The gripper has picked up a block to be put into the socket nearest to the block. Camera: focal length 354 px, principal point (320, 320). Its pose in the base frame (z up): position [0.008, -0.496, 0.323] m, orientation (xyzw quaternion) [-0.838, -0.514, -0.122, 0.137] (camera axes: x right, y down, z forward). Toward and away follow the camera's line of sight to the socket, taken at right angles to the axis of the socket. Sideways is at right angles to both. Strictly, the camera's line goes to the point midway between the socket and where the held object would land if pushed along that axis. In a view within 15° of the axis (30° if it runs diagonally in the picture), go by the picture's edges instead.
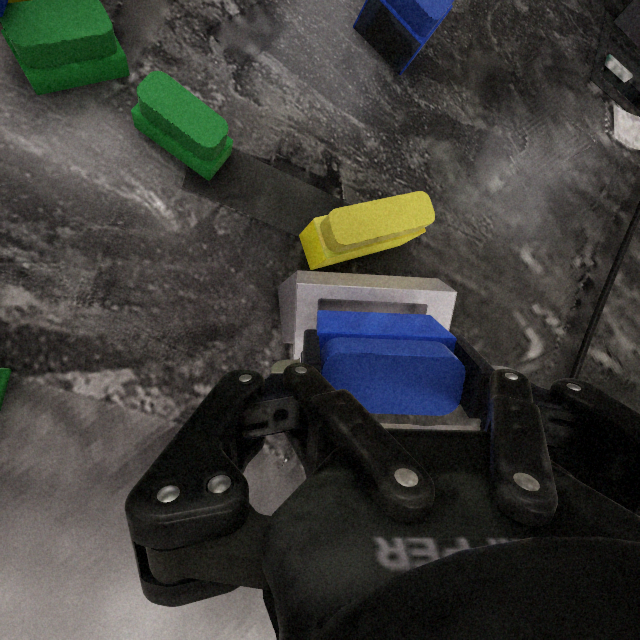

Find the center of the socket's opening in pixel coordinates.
(370, 327)
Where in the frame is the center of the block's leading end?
(372, 339)
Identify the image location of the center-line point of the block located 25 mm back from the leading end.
(379, 356)
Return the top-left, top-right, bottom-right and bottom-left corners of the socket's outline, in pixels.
(318, 298), (428, 304), (418, 355), (314, 350)
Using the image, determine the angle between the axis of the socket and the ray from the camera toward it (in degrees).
24
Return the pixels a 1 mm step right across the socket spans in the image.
1.7
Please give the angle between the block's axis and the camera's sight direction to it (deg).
21
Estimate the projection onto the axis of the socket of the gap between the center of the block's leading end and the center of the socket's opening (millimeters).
17
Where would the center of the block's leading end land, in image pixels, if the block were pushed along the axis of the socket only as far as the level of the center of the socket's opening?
(367, 328)
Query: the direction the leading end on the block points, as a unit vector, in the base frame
[-0.20, 0.46, -0.87]
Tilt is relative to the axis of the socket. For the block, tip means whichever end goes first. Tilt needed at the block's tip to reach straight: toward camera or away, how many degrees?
Toward, 5°
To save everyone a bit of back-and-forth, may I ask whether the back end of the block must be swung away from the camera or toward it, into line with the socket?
Away
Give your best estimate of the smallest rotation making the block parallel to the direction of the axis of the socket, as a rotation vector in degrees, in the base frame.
[1, 4, 2]
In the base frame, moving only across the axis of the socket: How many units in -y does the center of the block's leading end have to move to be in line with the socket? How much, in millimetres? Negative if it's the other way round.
-2
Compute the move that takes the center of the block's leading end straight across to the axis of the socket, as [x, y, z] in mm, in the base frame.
[0.5, 1.6, 0.7]
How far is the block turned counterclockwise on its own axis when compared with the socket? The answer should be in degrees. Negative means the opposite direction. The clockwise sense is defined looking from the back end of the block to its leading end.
1
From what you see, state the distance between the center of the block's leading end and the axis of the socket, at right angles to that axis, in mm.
2
